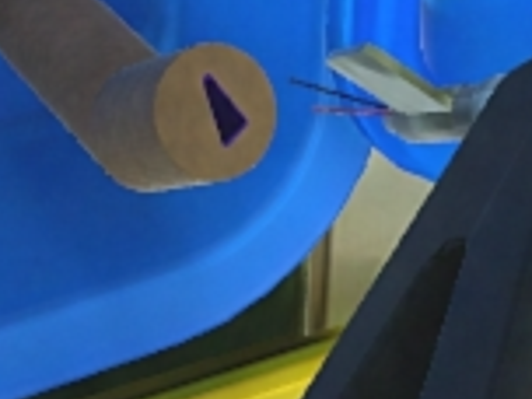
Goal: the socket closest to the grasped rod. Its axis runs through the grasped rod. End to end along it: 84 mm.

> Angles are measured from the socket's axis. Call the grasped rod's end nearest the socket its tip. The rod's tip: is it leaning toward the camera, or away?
away
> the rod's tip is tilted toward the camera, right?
no
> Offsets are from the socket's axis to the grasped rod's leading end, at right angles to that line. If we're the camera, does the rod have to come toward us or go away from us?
away from us
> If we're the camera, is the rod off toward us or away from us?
toward us
